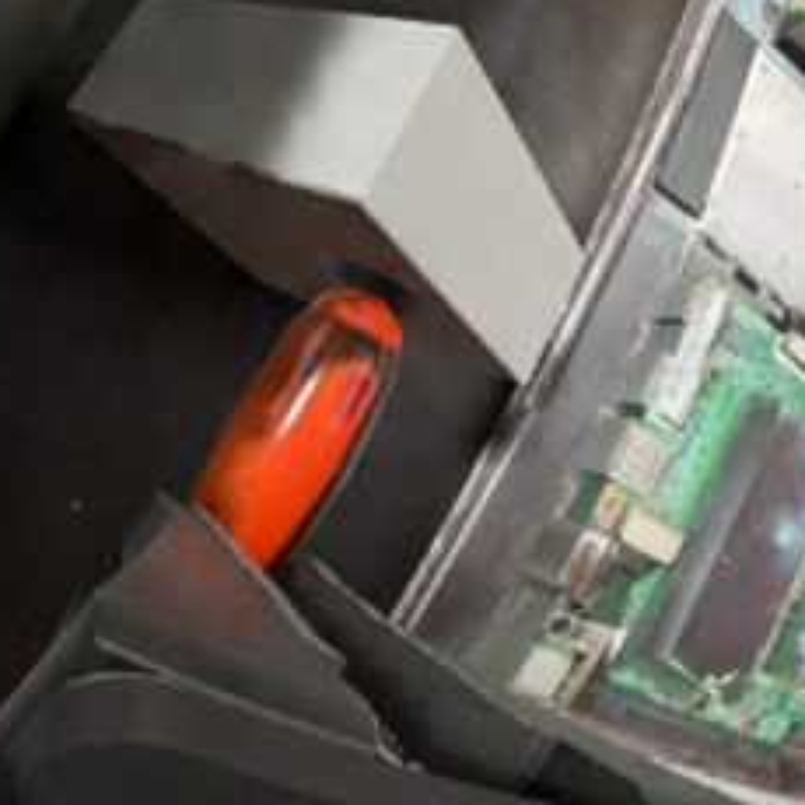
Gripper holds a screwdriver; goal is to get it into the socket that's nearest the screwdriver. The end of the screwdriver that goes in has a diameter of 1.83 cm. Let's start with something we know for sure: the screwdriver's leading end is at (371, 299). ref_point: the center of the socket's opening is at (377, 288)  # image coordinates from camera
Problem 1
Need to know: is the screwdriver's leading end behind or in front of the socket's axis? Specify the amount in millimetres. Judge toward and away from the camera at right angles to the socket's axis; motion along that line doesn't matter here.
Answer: Hard to tell from this view: probably between 5.0 mm in front and 6.0 mm behind. A closer look or another angle would help.

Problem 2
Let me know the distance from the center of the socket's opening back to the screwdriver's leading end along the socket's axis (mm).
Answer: 2.3

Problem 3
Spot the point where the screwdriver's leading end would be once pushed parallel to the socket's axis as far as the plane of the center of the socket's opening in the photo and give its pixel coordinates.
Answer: (378, 285)
